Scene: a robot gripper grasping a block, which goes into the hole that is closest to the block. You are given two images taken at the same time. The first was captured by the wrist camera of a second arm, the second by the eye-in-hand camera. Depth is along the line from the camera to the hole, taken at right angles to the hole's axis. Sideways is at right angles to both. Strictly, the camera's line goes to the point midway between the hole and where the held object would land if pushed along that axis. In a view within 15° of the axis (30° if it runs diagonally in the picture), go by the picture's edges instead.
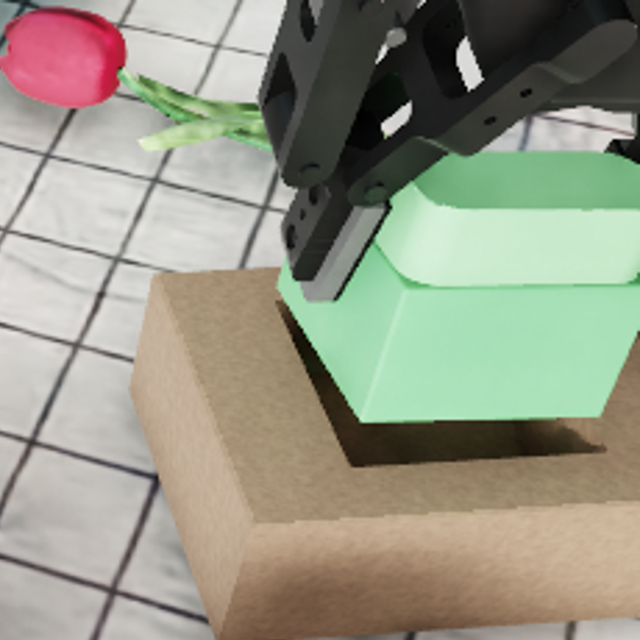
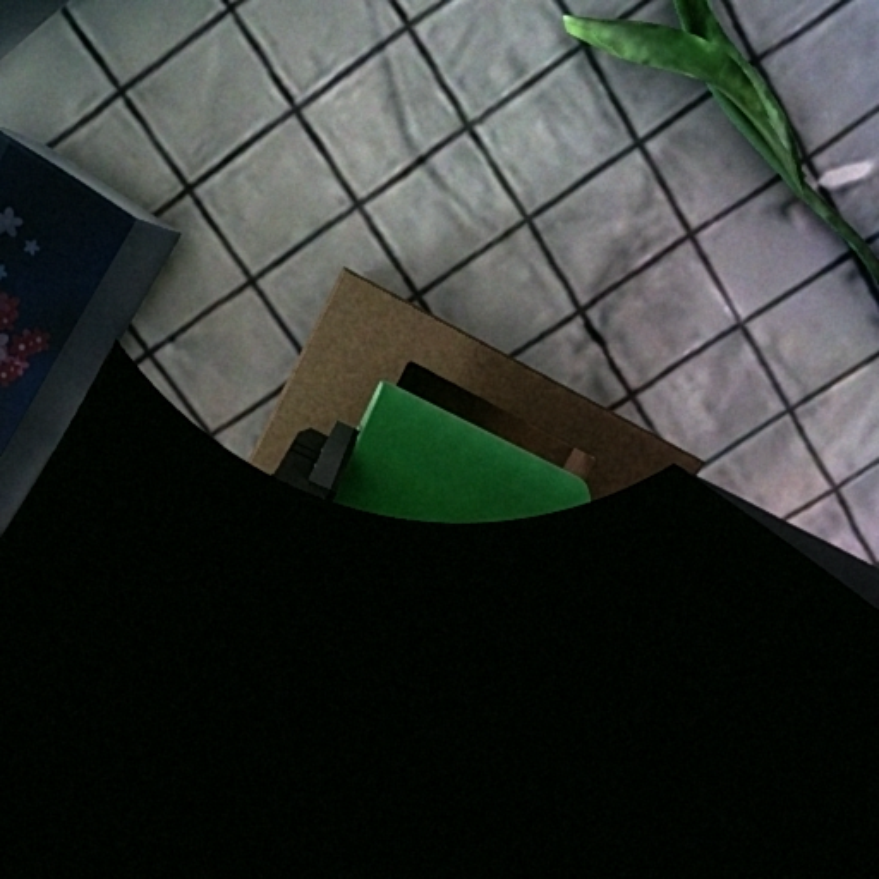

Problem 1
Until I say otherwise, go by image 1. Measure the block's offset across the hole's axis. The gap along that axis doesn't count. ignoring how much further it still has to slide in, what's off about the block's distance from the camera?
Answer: it's too close
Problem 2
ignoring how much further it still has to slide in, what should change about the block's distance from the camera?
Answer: make it farther
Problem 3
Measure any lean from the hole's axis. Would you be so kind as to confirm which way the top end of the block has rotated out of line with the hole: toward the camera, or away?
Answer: Away
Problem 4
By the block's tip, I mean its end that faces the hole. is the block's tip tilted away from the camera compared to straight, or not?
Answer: no
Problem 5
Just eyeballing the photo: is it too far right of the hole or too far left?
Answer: It's too far left.
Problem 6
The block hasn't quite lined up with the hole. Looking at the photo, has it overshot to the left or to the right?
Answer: It has overshot to the left.
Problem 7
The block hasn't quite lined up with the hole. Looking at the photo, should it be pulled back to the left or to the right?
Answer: It should be pulled back to the right.
